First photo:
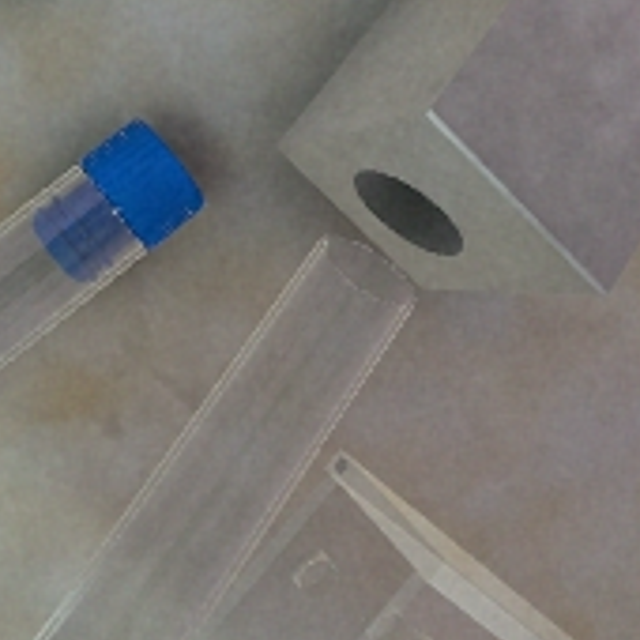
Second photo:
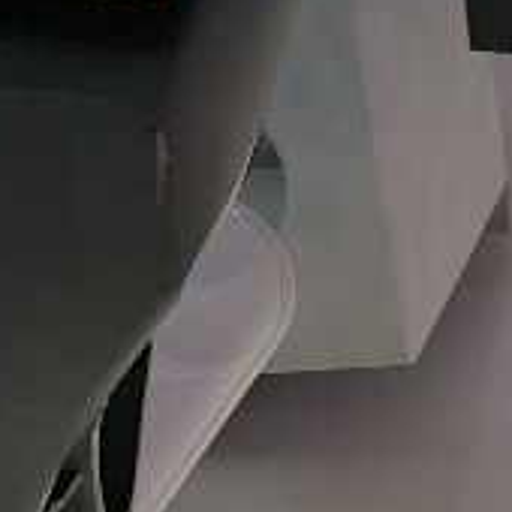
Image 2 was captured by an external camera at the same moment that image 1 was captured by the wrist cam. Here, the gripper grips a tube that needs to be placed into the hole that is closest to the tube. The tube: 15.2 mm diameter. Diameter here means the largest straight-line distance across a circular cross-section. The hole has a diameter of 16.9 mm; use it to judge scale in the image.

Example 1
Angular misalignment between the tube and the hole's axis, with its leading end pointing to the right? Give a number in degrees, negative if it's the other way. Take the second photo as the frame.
0
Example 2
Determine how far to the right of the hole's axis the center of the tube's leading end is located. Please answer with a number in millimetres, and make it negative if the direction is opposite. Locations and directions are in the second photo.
3.2
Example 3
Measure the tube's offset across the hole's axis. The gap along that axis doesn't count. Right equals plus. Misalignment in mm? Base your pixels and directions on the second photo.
3.2 mm
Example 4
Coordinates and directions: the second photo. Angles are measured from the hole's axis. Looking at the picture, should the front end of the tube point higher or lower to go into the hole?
higher
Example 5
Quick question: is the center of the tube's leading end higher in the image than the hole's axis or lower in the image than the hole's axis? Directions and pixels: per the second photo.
lower
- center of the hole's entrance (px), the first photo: (407, 213)
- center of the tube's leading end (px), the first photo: (366, 272)
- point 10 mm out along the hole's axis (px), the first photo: (364, 272)
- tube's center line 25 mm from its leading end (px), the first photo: (260, 427)
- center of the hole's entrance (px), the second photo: (180, 185)
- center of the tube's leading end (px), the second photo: (198, 284)
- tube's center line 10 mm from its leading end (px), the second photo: (165, 328)
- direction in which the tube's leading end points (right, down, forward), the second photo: [0.19, -0.36, 0.91]
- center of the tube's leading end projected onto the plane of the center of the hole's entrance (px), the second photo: (222, 245)
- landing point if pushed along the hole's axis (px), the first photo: (399, 227)
